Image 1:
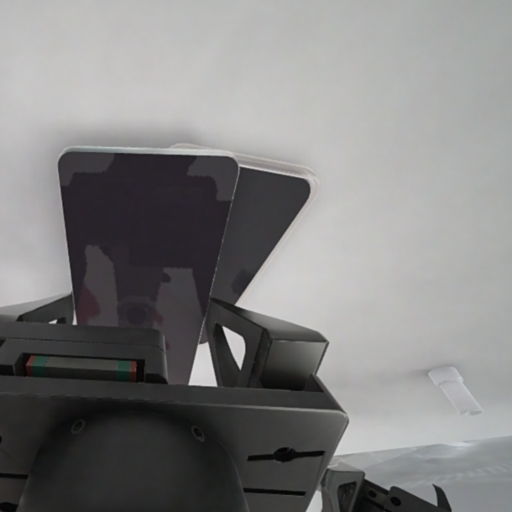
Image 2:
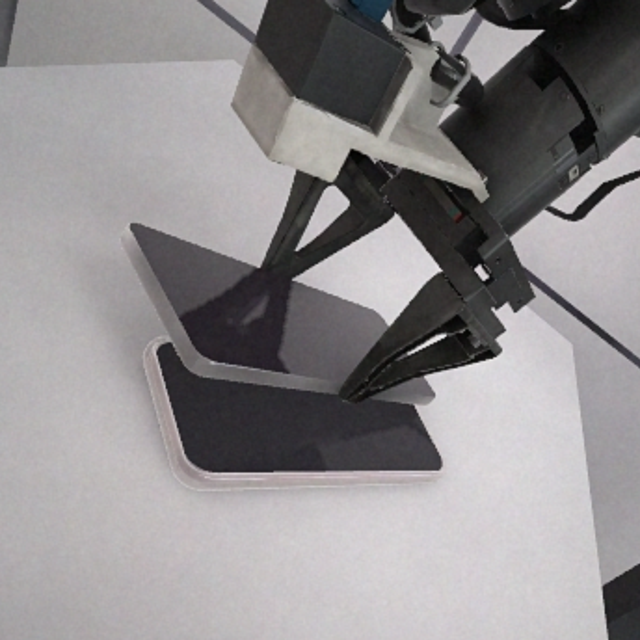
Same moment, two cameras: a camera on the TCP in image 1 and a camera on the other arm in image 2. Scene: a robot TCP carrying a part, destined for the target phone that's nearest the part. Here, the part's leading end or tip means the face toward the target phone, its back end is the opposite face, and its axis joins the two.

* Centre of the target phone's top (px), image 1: (193, 278)
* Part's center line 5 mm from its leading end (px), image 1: (139, 305)
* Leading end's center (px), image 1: (139, 299)
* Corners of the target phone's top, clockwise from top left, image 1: (169, 151), (323, 180), (207, 346), (119, 335)
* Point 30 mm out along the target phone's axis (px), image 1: (200, 318)
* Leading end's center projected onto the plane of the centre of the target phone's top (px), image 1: (140, 277)
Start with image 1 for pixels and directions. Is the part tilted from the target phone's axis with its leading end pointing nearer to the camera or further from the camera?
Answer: Further
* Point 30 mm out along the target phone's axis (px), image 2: (351, 374)
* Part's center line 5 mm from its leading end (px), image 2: (312, 333)
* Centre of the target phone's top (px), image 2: (320, 414)
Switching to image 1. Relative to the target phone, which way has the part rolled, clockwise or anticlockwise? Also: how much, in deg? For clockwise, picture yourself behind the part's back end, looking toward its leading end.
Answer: Anticlockwise, 9°
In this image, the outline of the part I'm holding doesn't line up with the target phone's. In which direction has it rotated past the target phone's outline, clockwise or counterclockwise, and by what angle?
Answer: Counterclockwise, 9°.
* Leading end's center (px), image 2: (306, 340)
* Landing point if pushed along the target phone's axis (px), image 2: (290, 363)
